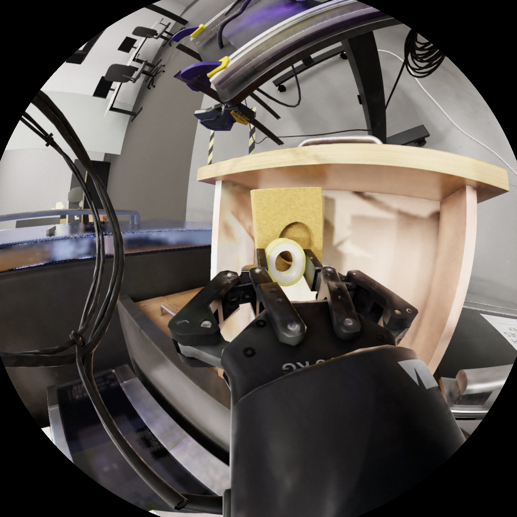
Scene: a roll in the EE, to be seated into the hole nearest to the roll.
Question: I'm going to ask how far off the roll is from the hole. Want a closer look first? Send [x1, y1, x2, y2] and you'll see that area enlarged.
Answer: [220, 180, 360, 320]
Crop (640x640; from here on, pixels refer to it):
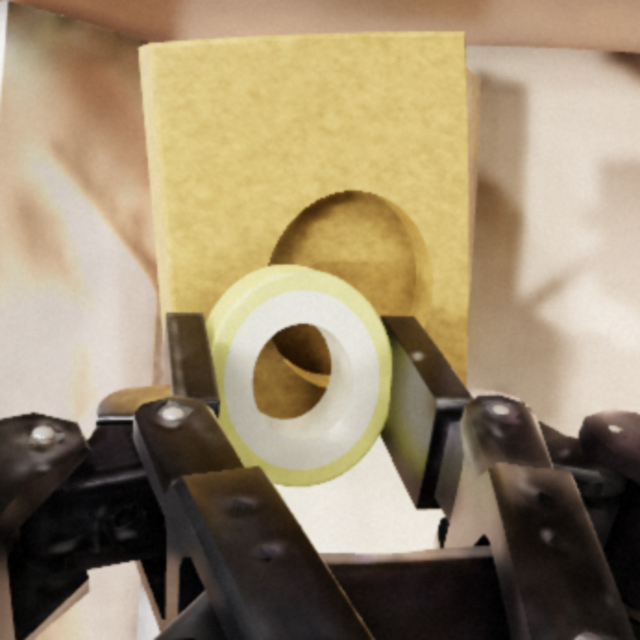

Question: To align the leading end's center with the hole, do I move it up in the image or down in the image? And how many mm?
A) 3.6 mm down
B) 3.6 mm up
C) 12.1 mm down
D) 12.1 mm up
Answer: D

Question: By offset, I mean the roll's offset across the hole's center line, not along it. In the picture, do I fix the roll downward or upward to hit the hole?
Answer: Fix it upward in the picture.

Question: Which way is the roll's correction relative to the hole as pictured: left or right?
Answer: Right

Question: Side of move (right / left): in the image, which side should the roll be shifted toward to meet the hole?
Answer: Right

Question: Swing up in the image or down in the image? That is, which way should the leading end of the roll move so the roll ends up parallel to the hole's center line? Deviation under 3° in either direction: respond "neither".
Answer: Up

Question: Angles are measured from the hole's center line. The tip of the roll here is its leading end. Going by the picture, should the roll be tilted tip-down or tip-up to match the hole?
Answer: tip-up

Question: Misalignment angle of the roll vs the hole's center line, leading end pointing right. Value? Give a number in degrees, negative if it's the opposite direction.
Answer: 4
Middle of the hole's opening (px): x=351, y=293
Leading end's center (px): x=285, y=366
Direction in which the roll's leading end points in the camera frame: [-0.06, -0.19, 0.98]
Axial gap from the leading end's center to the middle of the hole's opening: 11.0 mm
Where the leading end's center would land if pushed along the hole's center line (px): x=272, y=350
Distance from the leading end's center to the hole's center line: 20.7 mm
